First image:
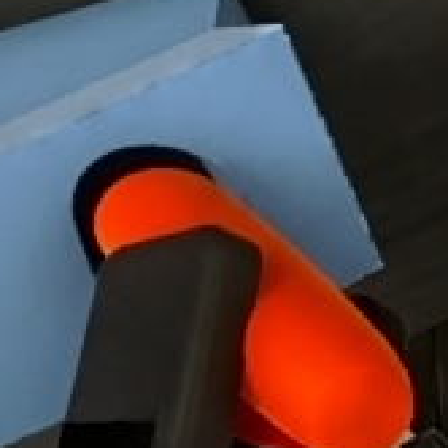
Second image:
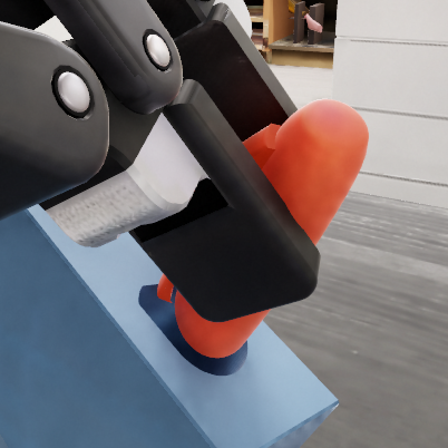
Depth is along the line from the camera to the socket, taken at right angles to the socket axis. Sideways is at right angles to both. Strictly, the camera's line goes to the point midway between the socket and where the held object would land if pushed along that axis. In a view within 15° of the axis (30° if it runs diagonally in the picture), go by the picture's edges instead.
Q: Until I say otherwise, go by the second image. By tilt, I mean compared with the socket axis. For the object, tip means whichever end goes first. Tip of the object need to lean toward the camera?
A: Yes
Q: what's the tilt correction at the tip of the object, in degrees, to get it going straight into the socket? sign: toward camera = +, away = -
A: +19°
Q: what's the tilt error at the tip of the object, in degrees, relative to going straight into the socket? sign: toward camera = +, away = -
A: -19°
